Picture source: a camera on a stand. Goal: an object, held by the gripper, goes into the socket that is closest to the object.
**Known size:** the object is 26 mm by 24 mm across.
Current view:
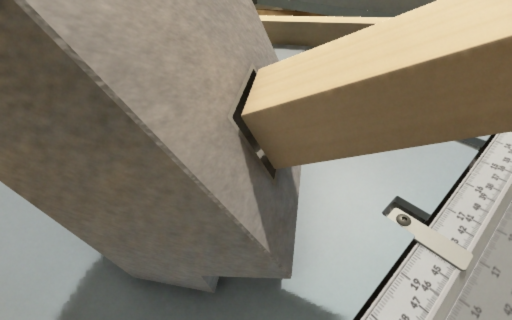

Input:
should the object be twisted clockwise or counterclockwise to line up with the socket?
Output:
clockwise

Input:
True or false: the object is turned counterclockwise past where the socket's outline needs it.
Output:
True

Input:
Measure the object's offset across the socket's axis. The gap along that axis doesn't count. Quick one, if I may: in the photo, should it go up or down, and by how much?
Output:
Down, 1.0 mm

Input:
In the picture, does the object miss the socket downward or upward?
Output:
It misses upward in the picture.

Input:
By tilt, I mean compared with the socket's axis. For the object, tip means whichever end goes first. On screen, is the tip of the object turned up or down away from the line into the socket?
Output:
up

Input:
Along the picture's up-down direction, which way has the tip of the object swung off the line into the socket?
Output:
Upward

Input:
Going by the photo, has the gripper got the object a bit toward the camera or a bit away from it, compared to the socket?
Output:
A bit toward the camera, 1.9 mm.

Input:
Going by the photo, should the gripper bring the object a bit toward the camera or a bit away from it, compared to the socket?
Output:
A bit away from the camera, 1.9 mm.
